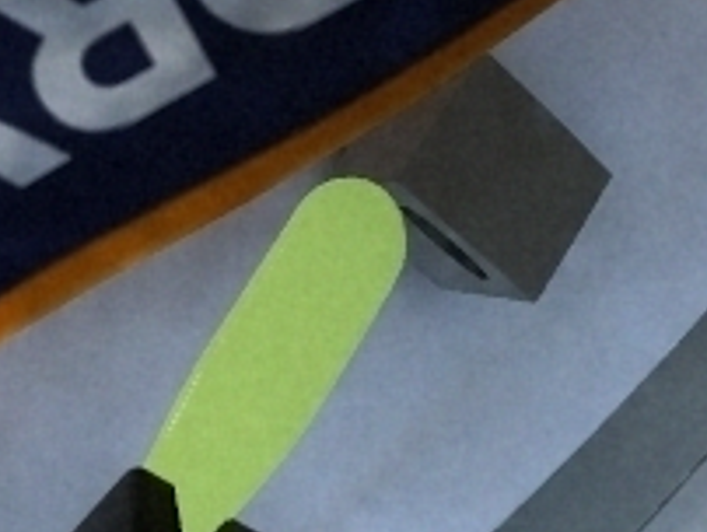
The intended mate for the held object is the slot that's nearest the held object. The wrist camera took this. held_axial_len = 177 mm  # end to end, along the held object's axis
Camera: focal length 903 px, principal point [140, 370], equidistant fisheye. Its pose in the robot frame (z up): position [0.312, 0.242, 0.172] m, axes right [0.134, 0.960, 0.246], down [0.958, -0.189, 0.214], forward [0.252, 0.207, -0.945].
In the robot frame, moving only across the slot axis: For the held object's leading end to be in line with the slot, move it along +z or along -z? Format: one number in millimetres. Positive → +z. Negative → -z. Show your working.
Move right ≈ 14.9 mm, along [0.62, 0.63, 0.47]
Move farther from the camera ≈ 14.4 mm, along [0.33, 0.33, -0.88]
z: 14.9 × 0.47 + 14.4 × -0.88 = -5.7 mm
Answer: -5.7
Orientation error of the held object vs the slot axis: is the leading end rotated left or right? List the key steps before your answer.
Leading end at [381, 189]
50 mm back along its center line: [223, 431]
If it were straight, that would be at [217, 426]
The difference has a component of 8.0 px right
At about 5.95 px/mm, that's 8.0 / 5.95 = 1.3 mm
Its rear end leans asin(1.3 / 50) = 1° that way, so its leading end points left
Answer: Left
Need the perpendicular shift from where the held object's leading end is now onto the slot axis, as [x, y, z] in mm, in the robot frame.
[13.9, 14.2, -5.8]
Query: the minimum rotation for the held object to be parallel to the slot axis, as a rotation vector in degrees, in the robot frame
[2, 2, 0]
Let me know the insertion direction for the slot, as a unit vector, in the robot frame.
[-0.71, 0.70, 0.00]
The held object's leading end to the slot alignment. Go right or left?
Right
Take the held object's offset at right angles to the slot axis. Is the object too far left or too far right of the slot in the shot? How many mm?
Left, 14.9 mm
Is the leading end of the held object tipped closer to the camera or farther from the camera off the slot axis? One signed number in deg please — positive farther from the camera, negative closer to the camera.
3
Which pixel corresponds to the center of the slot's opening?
[444, 243]
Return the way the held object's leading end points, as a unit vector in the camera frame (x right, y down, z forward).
[0.56, -0.83, 0.02]
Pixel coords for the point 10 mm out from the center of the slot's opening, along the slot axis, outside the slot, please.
[416, 286]
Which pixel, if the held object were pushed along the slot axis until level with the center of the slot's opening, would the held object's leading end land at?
[389, 178]
